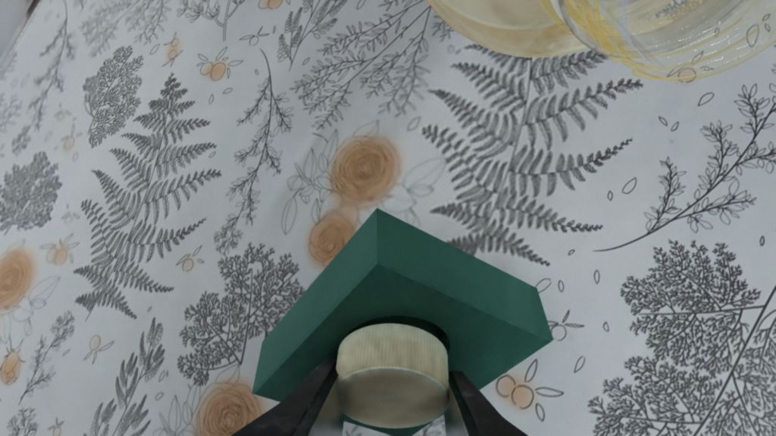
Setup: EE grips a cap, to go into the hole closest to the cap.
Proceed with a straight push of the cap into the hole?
No. Swing the cap's rear end 4 degrees right, pivoting on its leading end. Shift the cap 1.0 mm right and 1.9 mm away from the camera. Then guide it straight in.
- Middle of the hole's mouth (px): x=396, y=349
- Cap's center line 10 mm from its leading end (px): x=391, y=389
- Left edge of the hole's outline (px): x=341, y=351
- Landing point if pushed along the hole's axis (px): x=392, y=345
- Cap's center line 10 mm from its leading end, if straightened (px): x=393, y=389
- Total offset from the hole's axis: 2.2 mm
